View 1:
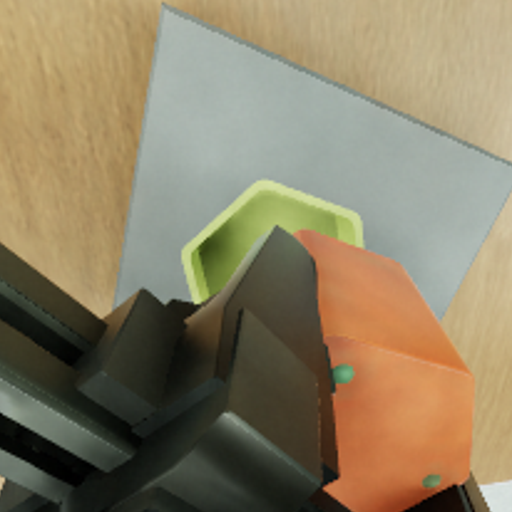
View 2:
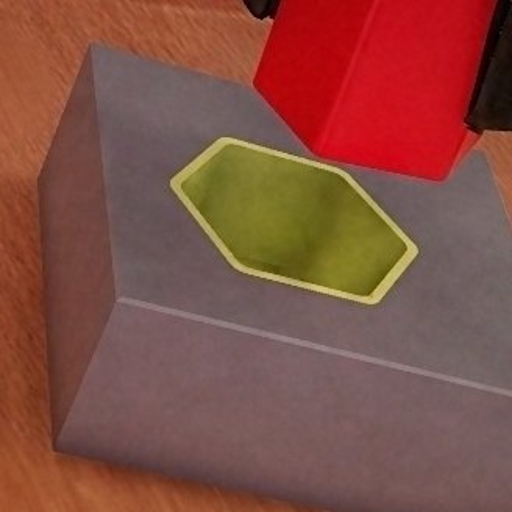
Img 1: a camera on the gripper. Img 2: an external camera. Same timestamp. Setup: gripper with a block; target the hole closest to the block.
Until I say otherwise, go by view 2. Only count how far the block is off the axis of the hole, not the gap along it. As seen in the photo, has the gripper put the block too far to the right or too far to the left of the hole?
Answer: It has put it too far to the right.
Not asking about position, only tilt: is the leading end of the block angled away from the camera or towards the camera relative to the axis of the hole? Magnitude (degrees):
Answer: 2° away
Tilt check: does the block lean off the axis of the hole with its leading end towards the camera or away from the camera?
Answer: away
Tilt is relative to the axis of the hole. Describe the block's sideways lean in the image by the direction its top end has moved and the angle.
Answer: Left, 4°
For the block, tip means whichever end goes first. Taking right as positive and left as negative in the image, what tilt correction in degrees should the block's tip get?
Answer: -4°
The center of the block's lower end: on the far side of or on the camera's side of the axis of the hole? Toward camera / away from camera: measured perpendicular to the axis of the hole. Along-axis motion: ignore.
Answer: far side
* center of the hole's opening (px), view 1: [279, 280]
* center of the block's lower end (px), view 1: [315, 327]
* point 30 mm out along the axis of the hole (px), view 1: [297, 343]
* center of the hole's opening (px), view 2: [293, 217]
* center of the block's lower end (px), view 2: [365, 110]
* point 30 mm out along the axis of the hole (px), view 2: [356, 81]
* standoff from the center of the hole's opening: 24.2 mm
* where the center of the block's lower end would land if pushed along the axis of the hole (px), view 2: [314, 218]
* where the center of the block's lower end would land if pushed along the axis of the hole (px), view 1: [297, 279]
